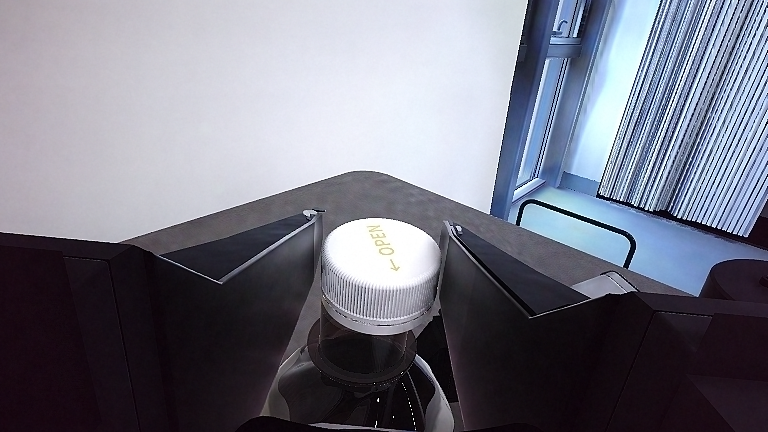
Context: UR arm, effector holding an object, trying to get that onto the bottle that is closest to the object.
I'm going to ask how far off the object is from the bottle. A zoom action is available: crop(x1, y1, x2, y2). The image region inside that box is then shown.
crop(300, 210, 490, 400)
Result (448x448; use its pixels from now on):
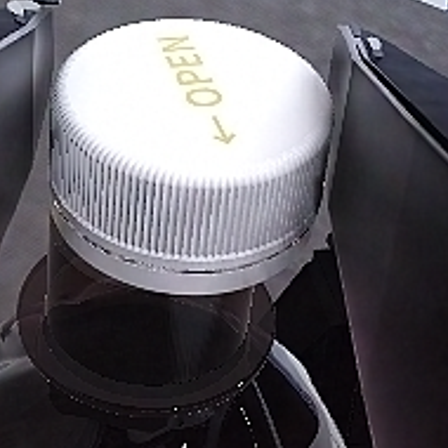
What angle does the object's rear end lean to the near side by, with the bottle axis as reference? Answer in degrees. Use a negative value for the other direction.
+3
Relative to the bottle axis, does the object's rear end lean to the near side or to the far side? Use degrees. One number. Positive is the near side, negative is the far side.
+3
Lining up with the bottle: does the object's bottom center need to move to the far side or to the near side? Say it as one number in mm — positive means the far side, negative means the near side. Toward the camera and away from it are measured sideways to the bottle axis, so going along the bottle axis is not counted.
0
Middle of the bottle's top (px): [157, 219]
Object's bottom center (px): [183, 197]
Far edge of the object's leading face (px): [190, 119]
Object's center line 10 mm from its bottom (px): [190, 126]
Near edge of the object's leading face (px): [174, 296]
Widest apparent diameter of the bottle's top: 213 px
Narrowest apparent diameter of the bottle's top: 137 px
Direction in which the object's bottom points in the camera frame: [-0.08, 0.86, 0.50]
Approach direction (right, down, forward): [-0.10, 0.89, 0.45]
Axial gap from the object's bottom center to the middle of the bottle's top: 4 mm
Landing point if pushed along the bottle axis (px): [180, 222]
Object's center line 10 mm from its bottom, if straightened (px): [191, 123]
